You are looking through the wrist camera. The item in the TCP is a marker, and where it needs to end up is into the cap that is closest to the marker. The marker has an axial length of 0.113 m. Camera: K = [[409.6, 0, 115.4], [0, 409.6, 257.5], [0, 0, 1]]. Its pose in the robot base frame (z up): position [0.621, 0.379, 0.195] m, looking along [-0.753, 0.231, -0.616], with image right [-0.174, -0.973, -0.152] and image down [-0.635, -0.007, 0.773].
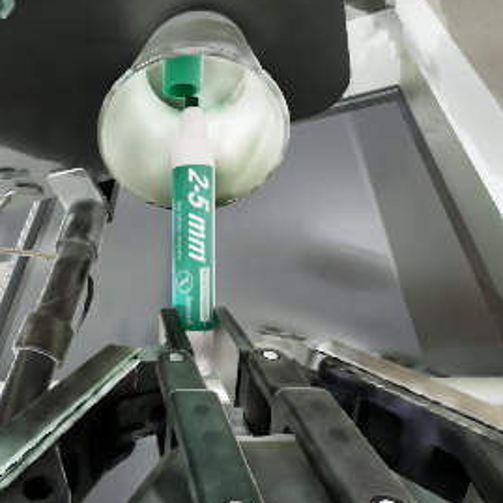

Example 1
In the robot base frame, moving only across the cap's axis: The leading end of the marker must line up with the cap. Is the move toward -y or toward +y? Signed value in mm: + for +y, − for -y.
4
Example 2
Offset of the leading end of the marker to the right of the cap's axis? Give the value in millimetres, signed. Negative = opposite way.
4
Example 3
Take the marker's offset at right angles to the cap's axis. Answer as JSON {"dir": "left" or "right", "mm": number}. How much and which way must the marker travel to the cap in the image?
{"dir": "left", "mm": 4}
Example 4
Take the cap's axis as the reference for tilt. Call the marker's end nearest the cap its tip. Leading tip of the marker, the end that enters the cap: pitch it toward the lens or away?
Away
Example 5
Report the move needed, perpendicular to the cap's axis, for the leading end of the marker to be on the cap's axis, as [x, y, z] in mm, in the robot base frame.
[-3.0, 4.0, -2.1]
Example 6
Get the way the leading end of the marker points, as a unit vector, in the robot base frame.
[0.62, 0.01, -0.78]
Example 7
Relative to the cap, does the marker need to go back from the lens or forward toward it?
Back from the lens, 4 mm.
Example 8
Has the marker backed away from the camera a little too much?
No
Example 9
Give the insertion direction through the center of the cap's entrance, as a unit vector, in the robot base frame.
[0.57, 0.00, -0.82]
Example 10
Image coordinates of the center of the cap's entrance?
(181, 90)
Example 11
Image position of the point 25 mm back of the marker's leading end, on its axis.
(191, 155)
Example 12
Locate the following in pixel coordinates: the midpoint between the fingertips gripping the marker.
(191, 328)
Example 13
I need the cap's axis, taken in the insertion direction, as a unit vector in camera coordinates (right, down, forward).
[0.03, -1.00, 0.08]
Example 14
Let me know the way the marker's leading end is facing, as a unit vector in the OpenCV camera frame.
[0.00, -1.00, 0.02]
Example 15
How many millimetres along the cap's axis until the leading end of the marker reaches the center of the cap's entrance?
4 mm
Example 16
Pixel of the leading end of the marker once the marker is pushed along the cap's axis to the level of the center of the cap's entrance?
(191, 85)
